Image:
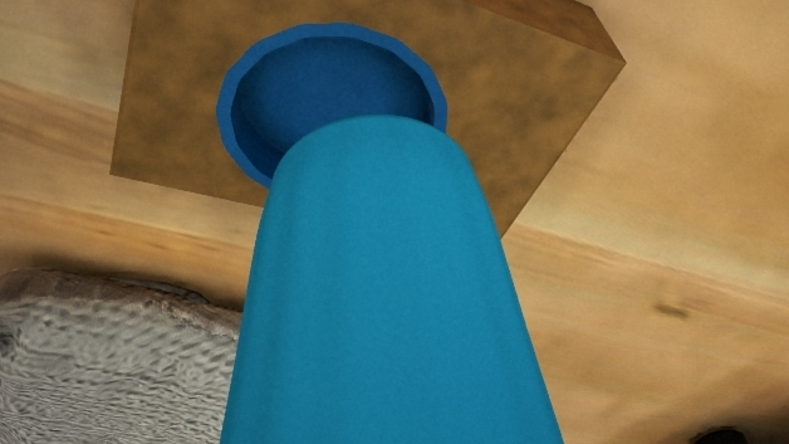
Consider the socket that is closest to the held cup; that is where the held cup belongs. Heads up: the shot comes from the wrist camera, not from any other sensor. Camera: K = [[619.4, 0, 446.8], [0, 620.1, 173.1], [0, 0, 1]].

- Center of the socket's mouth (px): (335, 125)
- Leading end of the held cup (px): (374, 179)
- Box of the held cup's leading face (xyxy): [278, 110, 465, 235]
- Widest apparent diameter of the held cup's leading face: 186 px
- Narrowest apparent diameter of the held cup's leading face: 125 px
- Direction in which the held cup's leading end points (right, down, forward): [-0.13, -0.73, 0.67]
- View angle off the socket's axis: 37 deg
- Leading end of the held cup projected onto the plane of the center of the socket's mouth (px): (371, 130)
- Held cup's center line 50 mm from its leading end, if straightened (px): (382, 334)
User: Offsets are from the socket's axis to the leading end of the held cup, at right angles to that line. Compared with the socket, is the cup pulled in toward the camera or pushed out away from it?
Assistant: Pushed out
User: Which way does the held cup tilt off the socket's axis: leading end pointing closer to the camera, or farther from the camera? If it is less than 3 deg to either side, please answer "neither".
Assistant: Closer
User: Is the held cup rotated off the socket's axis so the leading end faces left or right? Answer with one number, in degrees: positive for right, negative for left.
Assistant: -1
